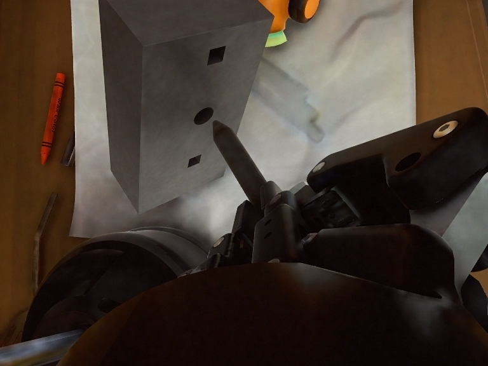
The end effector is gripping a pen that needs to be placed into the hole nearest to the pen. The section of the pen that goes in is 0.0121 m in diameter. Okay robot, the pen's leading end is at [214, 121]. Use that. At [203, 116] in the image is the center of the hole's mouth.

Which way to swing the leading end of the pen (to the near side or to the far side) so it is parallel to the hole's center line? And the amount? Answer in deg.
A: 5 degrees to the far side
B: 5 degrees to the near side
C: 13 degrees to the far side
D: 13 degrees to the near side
D
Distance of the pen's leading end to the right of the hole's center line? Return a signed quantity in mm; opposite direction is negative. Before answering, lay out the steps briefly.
Leading end at [214, 121], hole at [203, 116]
Gap along the axis ≈ 8.5 mm
Pushed straight in, it lands at [206, 111]
Its miss has a component of 5.0 px right
Scale that way ≈ 1.75 px/mm
Offset = 5.0 / 1.75 = 2.9 mm
Answer: +2.9
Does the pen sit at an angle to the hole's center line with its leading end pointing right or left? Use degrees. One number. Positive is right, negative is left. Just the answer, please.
+5
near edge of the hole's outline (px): [199, 111]
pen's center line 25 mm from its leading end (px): [233, 151]
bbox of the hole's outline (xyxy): [193, 107, 213, 124]
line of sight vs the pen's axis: 46 degrees
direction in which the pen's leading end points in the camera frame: [-0.43, -0.71, 0.56]
